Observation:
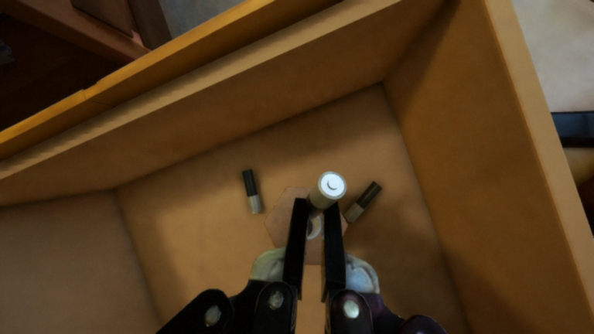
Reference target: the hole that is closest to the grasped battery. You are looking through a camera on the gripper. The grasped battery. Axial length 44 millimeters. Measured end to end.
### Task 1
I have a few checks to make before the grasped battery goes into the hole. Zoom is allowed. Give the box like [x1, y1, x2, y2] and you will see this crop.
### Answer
[250, 180, 350, 280]
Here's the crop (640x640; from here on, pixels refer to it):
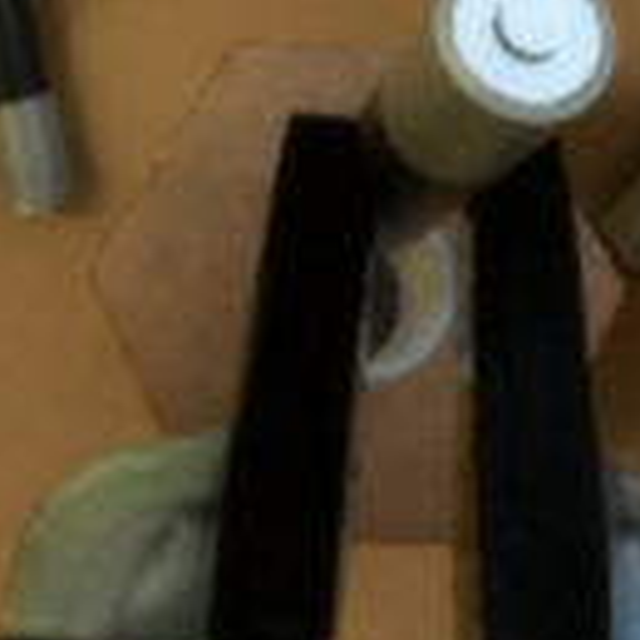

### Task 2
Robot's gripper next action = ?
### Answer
Swing the grasped battery's rear end 2.7° toward the bottom of the picture, pivoting on its leading end. Shift the grasped battery 5.6 mm toward the bottom of the picture. Then slide it straight in.

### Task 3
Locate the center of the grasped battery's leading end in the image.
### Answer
[381, 190]

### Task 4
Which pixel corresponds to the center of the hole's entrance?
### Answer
[361, 278]

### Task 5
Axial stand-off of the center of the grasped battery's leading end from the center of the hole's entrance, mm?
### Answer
Unclear from nearly end-on: roughly 15 to 29 mm. A side view would settle it.

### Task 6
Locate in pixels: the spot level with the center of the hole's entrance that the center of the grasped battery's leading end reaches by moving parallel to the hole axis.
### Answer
[350, 218]

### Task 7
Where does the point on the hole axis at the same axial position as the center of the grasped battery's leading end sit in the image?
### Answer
[394, 258]

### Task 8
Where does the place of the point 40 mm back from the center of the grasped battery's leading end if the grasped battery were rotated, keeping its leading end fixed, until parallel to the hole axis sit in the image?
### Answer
[501, 79]
